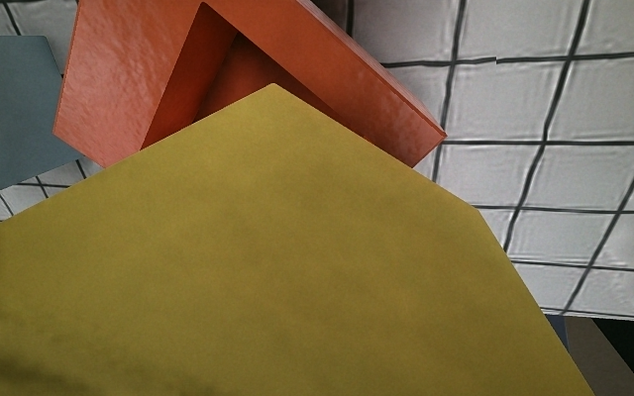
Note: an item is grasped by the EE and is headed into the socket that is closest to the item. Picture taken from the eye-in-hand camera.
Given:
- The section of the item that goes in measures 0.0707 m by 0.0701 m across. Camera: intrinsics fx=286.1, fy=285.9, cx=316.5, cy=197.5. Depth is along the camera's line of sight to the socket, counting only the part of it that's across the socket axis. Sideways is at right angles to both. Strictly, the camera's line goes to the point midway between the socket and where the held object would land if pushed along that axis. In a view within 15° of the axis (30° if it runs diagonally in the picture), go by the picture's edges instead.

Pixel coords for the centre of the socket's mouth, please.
[244, 156]

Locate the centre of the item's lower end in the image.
[321, 229]

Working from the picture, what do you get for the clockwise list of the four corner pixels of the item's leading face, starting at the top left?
[273, 80], [479, 209], [351, 324], [199, 244]

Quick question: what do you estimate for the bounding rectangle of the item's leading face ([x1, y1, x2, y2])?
[199, 80, 479, 324]

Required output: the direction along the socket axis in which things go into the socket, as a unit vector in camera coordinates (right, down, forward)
[0.18, -0.48, 0.86]

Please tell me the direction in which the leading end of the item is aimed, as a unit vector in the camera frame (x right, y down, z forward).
[0.16, -0.49, 0.85]

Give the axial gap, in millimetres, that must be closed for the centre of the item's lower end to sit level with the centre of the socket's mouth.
16.6 mm

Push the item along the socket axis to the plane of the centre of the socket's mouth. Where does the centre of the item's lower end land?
[328, 205]

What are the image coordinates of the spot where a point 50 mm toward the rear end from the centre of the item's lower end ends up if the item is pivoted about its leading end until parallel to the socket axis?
[279, 375]

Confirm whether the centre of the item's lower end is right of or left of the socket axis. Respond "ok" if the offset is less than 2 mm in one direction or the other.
Right

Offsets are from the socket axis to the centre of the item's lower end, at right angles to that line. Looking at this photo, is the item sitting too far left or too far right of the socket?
It's sitting too far right.

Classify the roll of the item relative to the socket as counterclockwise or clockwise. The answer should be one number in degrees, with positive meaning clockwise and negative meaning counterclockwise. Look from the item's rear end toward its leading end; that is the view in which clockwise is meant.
-7

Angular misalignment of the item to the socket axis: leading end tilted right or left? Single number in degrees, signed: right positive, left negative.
-2

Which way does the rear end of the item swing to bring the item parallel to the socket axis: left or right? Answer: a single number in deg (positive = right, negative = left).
-2
